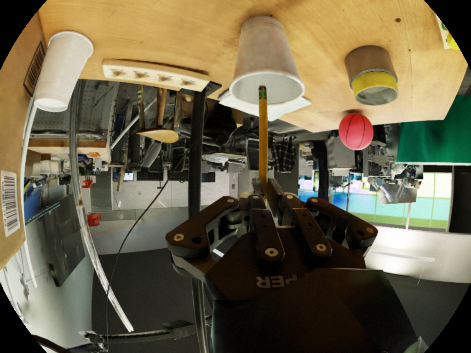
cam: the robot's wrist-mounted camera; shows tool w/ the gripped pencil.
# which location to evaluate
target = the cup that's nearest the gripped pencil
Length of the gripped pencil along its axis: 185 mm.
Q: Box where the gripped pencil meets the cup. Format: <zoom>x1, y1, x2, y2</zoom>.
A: <zoom>200, 0, 340, 140</zoom>
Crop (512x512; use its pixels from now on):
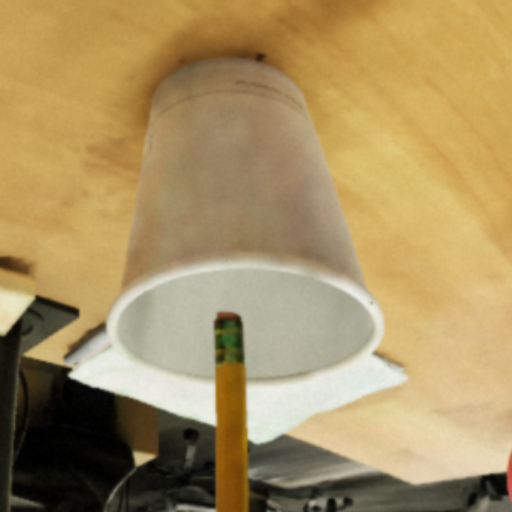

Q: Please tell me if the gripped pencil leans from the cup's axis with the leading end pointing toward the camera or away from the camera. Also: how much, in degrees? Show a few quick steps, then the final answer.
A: If it were straight, the gripped pencil would be seen about 61° from end-on
It's seen about 60° from end-on
Its tail end leans 61 - 60 = 1° toward the camera, so its leading end points away from the camera
So: 1 degree away

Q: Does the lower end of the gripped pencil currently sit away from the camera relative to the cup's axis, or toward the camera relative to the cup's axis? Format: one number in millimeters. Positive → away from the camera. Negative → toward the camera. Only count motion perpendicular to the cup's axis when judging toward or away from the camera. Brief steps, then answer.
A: Leading end at (228, 312), cup at (245, 337)
Gap along the axis ≈ 0.1 mm
Pushed straight in, it lands at (228, 312)
Its miss has a component of 25.1 px toward the camera
Scale that way ≈ 1.46 px/mm
Offset = 25.1 / 1.46 = 17.2 mm
So: -17.2

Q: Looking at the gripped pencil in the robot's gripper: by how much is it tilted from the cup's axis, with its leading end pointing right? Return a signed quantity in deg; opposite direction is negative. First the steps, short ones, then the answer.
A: Leading end at (228, 312)
50 mm back along its center line: (231, 470)
If it were straight, that would be at (231, 470)
The difference has a component of 0.3 px left
At about 3.63 px/mm, that's 0.3 / 3.63 = 0.1 mm
Its tail end leans asin(0.1 / 50) = 0° that way
So: 0

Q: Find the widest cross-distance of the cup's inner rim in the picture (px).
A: 259

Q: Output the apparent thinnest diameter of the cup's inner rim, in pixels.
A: 115

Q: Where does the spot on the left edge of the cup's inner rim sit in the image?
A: (116, 341)

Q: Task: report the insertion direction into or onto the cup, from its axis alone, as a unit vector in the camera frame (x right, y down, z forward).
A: [0.02, -1.00, -0.01]

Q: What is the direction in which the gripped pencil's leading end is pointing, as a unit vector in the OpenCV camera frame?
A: [0.02, -1.00, 0.01]
